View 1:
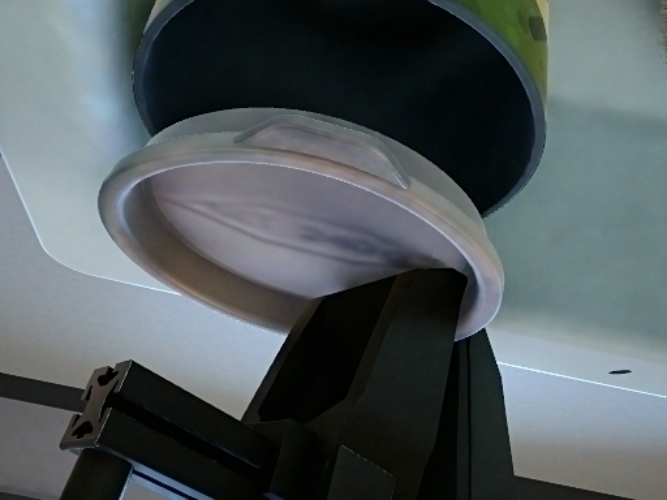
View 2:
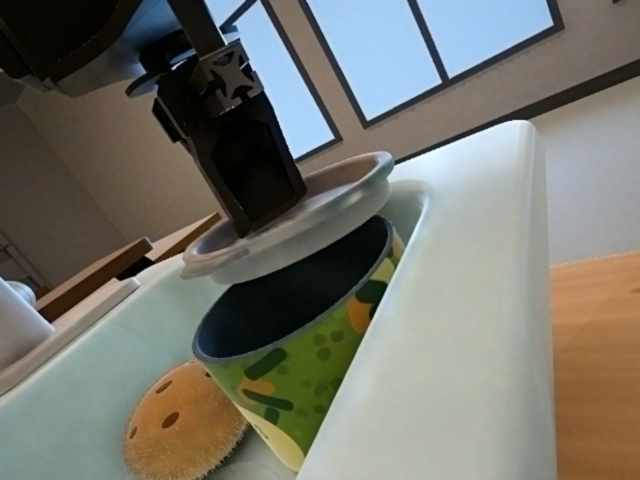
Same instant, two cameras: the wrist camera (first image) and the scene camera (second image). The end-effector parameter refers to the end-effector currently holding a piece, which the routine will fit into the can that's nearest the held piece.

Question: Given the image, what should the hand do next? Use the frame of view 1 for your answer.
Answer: Swing the piece's tail end 3.3° right and 4.1° to the near side, pivoting on its leading end. Shift the piece 0.7 mm right and 13.0 mm to the near side. Then slide it straight in.
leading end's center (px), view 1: (311, 221)
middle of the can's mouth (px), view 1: (334, 136)
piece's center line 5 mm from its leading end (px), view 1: (304, 247)
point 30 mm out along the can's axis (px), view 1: (298, 308)
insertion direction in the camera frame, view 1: [0.16, -0.85, 0.50]
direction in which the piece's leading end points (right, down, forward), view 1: [0.22, -0.87, 0.44]
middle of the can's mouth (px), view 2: (289, 276)
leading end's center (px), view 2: (298, 228)
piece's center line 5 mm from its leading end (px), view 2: (291, 213)
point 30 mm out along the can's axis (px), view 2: (228, 183)
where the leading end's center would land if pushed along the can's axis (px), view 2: (312, 250)
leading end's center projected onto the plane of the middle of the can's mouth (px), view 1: (319, 182)
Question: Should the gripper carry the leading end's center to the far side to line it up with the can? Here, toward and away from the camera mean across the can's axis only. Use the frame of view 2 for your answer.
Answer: no
